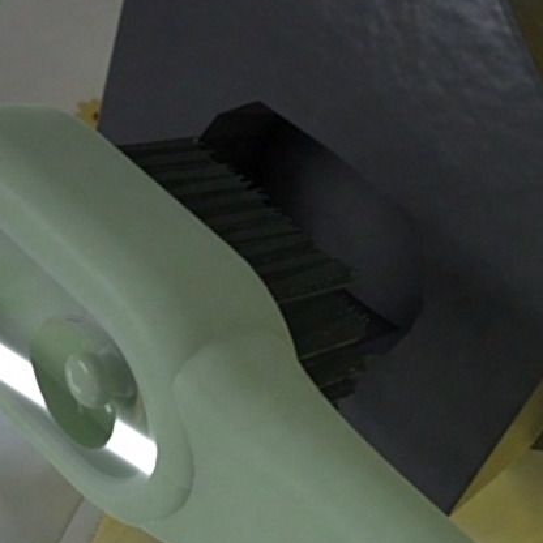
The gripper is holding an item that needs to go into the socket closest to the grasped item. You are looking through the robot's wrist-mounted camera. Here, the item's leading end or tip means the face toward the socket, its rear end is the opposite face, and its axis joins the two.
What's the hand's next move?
Tilt the item's rear end 5.6 degrees toward the camera, pivoting on its leading end. Move the item 5.6 mm up in the image and 6.3 mm away from the camera. Then guide it straight in.
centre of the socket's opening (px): (303, 230)
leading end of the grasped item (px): (254, 274)
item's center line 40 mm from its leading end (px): (24, 330)
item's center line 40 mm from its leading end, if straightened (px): (40, 327)
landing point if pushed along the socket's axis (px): (336, 254)
